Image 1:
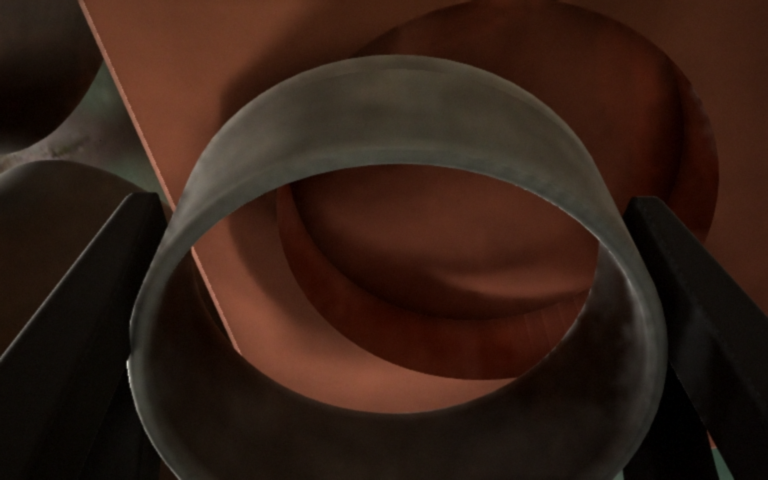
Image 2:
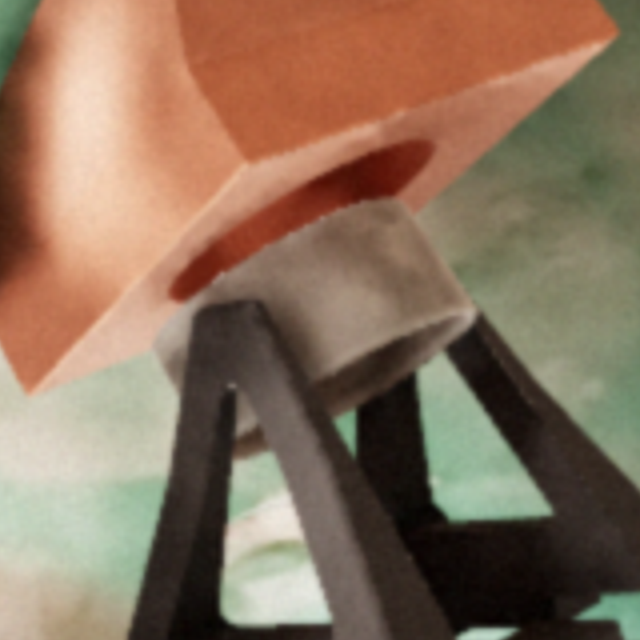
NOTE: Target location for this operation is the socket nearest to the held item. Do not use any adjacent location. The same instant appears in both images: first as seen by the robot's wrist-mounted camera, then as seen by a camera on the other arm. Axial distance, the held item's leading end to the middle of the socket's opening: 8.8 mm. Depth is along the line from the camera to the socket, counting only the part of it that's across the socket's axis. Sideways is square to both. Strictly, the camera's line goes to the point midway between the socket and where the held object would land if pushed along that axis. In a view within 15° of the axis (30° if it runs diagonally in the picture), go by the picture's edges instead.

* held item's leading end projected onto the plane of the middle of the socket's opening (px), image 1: (393, 226)
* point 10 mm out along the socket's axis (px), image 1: (504, 255)
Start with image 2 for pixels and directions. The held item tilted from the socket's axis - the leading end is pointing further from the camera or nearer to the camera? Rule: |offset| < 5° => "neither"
neither
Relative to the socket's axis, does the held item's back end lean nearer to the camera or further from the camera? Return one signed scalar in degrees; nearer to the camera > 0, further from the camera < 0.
1
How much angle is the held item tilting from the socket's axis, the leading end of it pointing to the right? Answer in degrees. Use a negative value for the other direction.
-1
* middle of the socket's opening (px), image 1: (495, 216)
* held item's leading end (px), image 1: (394, 260)
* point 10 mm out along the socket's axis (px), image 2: (327, 265)
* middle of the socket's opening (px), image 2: (301, 223)
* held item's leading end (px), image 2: (276, 276)
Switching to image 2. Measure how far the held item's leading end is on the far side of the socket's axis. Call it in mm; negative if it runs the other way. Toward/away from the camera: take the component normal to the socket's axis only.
-10.6
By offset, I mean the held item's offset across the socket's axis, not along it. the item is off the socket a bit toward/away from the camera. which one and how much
toward, 10.6 mm
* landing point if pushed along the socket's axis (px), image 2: (253, 239)
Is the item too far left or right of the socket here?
left
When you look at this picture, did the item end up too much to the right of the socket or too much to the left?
left
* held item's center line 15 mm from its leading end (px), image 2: (317, 341)
